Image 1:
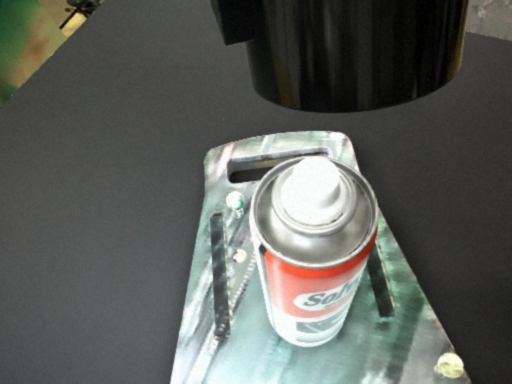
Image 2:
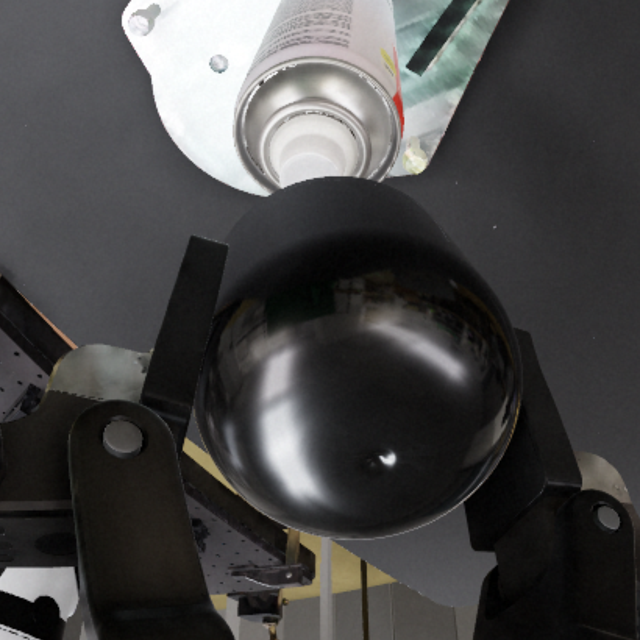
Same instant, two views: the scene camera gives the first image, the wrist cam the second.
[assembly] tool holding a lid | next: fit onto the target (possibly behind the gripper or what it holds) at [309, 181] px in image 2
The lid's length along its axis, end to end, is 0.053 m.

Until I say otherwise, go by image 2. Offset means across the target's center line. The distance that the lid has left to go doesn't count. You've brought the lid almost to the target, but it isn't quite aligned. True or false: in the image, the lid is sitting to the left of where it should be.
False
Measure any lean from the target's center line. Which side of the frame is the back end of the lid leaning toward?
Right
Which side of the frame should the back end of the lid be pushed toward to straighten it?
Left
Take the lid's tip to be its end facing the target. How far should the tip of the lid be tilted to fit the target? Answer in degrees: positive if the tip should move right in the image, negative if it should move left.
+6°
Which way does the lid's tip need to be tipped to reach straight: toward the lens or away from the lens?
Toward the lens, by 21°.
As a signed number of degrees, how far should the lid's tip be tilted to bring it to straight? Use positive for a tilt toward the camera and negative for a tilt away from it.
+21°
